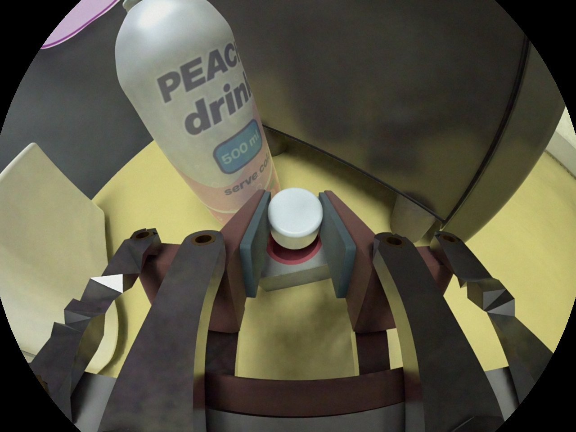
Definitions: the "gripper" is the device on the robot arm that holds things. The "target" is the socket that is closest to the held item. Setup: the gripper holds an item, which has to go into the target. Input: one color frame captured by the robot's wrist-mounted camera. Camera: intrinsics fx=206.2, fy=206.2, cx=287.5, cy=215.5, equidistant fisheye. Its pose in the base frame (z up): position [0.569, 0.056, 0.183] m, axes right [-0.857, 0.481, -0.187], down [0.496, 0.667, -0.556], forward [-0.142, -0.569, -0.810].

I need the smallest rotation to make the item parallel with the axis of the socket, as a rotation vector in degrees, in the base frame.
[14, 4, 0]

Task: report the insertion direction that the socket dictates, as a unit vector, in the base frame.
[0.00, 0.00, -1.00]

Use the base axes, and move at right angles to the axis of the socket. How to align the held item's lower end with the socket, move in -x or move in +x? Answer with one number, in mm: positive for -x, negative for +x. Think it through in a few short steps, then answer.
Move right ≈ -2.6 mm, along [-0.97, 0.25, 0.00]
Move away from the camera ≈ 0.8 mm, along [-0.25, -0.97, 0.00]
x: -2.6 × -0.97 + 0.8 × -0.25 = 2.3 mm
So: -2.3

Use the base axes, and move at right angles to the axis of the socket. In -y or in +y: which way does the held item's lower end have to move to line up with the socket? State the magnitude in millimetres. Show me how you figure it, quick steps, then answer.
Move right ≈ -2.6 mm, along [-0.97, 0.25, 0.00]
Move away from the camera ≈ 0.8 mm, along [-0.25, -0.97, 0.00]
y: -2.6 × 0.25 + 0.8 × -0.97 = -1.4 mm
So: -y, 1.4 mm

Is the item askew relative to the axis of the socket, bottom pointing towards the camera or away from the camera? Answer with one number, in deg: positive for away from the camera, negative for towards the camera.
13

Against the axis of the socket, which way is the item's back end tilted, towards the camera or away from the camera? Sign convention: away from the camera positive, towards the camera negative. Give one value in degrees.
-13
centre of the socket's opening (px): x=293, y=236
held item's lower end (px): x=294, y=225
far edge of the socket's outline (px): x=286, y=216
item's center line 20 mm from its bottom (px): x=295, y=209
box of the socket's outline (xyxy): [268, 214, 318, 260]
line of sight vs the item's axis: 21°
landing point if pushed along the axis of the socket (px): x=297, y=236
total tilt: 15°
